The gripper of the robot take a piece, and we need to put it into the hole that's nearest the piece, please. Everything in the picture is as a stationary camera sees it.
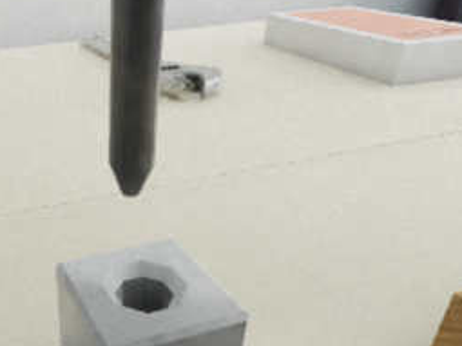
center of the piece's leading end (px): [130, 194]
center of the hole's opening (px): [144, 284]
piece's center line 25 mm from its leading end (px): [137, 12]
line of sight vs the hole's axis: 52°
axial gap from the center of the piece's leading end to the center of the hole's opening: 17.4 mm
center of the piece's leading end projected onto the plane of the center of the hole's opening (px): [127, 288]
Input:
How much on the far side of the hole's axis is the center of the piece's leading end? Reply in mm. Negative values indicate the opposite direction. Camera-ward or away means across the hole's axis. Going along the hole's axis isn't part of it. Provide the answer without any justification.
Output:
-1.3
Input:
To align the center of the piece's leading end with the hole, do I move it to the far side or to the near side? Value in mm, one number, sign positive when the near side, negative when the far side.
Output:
-1.3
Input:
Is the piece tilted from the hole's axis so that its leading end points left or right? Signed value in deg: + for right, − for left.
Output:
0
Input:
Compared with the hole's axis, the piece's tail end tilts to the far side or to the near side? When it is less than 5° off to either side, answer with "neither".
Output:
neither
